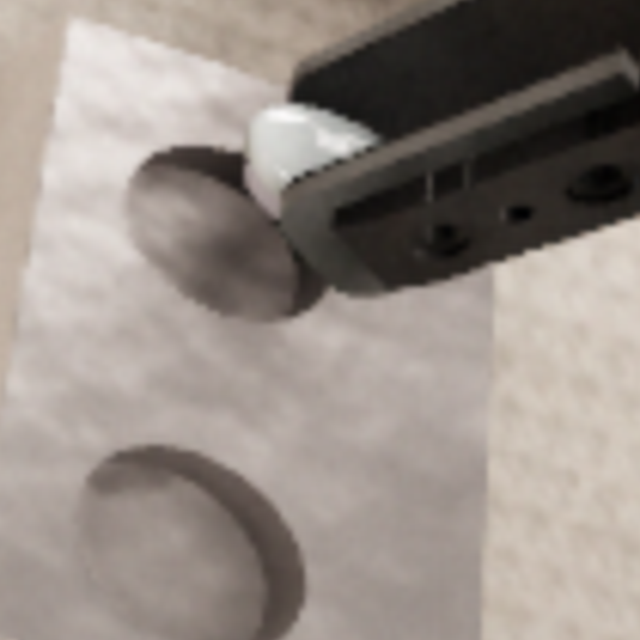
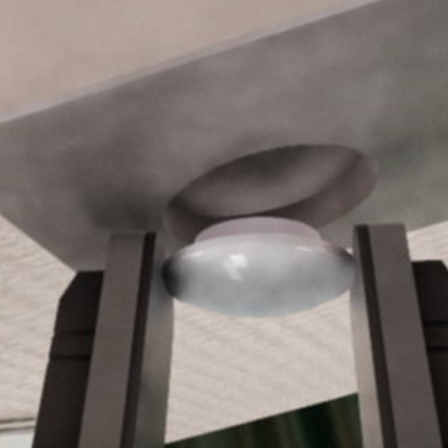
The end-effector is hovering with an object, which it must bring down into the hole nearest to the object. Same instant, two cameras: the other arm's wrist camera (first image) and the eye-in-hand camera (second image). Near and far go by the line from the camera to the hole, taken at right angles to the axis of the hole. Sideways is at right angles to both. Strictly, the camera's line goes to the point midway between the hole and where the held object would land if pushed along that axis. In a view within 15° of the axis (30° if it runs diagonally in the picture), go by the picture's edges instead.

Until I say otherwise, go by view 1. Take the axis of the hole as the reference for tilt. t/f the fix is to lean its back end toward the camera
true

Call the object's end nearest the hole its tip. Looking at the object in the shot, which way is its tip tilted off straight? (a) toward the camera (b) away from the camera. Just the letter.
a

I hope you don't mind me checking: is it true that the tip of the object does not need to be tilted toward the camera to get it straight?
Yes

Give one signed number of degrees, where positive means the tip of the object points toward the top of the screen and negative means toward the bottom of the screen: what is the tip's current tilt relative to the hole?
-4.2

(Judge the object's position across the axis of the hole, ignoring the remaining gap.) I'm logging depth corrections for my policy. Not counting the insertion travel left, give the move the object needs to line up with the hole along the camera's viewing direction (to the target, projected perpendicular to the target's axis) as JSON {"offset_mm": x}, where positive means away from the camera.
{"offset_mm": -5.1}

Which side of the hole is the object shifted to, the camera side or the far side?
The far side, 5.1 mm.

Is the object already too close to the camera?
No
